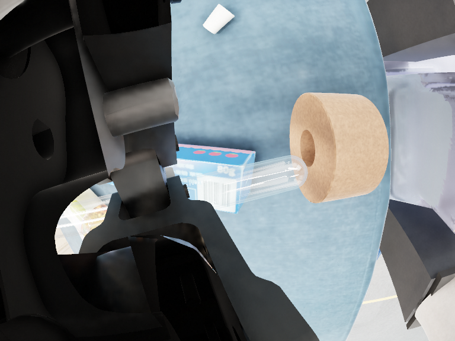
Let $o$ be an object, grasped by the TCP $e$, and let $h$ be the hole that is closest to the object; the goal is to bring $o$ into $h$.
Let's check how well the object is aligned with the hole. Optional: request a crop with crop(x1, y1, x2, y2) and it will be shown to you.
crop(180, 90, 350, 260)
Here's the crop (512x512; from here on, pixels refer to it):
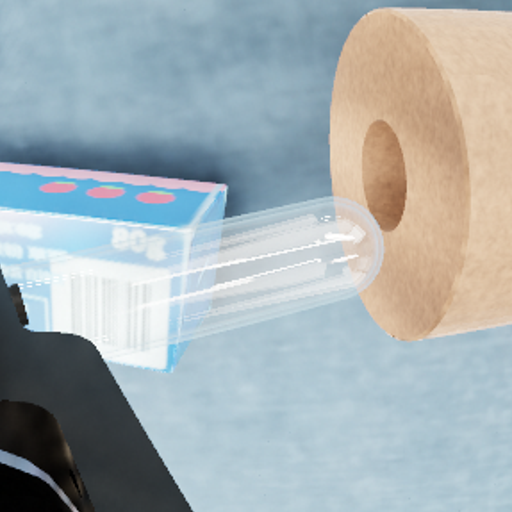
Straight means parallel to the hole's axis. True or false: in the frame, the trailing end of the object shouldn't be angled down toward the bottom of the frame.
True
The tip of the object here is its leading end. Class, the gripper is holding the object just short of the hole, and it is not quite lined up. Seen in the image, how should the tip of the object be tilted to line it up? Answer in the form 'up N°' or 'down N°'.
down 6.5°
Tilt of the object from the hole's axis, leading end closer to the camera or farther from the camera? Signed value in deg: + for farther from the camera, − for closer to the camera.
6.5
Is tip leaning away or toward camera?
away
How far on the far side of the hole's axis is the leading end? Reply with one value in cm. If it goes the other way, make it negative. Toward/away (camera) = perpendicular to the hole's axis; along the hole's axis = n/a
0.35
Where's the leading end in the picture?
[376, 237]
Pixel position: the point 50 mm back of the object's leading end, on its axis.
[131, 296]
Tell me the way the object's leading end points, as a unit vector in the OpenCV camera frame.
[0.97, -0.21, 0.13]
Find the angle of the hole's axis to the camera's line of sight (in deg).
66.6 deg
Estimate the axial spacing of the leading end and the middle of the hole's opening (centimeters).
0.11 cm
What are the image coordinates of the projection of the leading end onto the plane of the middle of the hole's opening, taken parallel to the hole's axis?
[381, 237]
